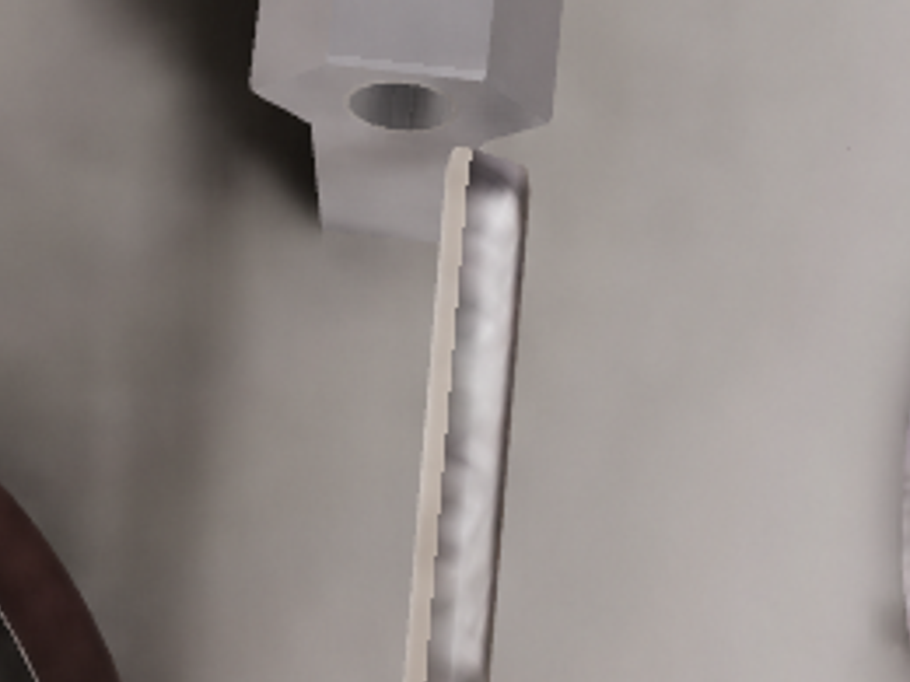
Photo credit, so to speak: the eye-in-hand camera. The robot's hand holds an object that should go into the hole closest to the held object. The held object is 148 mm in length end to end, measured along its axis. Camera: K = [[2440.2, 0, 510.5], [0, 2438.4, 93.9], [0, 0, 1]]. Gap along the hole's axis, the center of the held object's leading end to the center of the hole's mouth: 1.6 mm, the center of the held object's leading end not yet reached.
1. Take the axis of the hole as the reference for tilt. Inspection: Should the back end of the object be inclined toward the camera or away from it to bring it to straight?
The back end should be inclined 5° toward the camera.

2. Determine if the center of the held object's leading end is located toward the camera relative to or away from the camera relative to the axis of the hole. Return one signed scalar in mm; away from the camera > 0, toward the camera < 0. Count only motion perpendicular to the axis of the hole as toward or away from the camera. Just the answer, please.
+2

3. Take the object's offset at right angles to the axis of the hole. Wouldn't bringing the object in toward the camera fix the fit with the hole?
Yes
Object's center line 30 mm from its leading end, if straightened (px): [444, 599]
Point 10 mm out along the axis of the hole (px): [384, 253]
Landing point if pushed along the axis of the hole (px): [490, 124]

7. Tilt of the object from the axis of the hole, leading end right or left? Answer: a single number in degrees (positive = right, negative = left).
-1
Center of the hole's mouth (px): [400, 107]
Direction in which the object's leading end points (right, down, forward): [0.08, -0.98, 0.19]
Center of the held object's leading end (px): [488, 147]
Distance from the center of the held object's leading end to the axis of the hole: 6 mm
